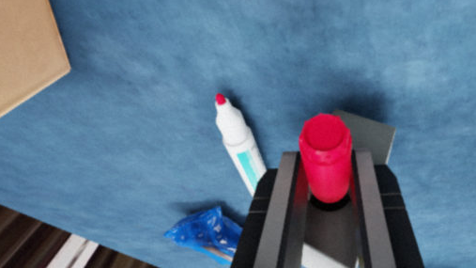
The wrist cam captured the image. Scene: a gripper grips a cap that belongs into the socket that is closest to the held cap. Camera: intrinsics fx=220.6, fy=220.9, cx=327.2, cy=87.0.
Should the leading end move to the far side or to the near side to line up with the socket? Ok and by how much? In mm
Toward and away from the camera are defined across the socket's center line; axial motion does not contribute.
Near side, 0.4 mm

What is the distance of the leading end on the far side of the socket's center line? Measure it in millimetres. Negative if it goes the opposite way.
0.4

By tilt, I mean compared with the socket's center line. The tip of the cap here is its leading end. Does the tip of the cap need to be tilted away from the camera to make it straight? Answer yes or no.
no

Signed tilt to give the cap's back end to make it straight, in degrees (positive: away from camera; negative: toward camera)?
+9.7°

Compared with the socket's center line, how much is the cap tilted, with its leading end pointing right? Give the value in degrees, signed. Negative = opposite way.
1.1
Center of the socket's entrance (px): [329, 185]
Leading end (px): [329, 181]
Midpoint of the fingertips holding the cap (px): [327, 183]
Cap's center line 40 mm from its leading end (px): [325, 138]
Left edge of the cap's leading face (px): [310, 183]
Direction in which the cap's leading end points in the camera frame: [0.04, 0.65, 0.76]
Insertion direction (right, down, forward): [0.03, 0.77, 0.64]
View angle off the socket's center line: 26.4°
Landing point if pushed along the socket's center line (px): [329, 184]
